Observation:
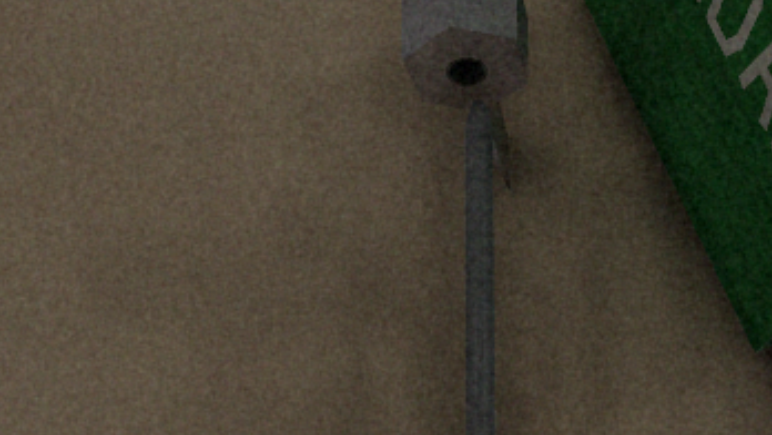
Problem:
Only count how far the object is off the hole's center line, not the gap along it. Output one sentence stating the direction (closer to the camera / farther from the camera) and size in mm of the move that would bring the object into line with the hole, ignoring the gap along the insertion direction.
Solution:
Move it 5.3 mm closer to the camera.

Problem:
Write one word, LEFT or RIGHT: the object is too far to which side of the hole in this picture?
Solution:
RIGHT

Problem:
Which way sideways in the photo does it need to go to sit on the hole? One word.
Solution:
left
